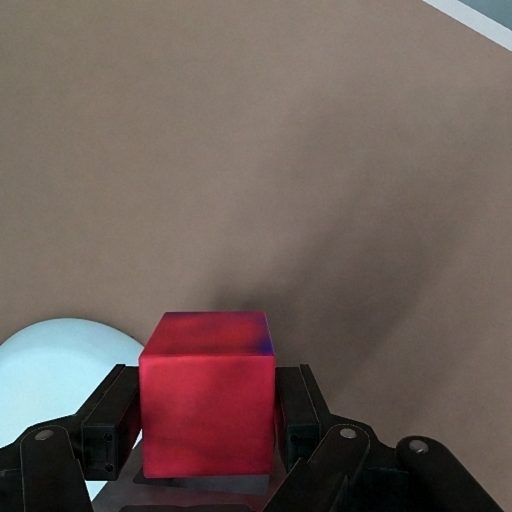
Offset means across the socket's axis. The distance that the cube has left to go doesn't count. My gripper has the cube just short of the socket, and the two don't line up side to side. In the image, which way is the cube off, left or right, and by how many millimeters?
Left, 1.0 mm
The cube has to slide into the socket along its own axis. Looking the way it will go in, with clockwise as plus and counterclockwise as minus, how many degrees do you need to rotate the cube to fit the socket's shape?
+12°
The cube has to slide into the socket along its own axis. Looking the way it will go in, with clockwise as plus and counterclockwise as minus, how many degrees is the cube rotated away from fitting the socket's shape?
-12°
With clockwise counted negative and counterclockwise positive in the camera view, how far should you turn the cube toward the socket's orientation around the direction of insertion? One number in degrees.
-12°
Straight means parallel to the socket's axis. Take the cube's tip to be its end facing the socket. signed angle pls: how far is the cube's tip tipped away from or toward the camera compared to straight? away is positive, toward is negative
+4°
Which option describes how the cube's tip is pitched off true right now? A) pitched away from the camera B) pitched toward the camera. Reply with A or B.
A
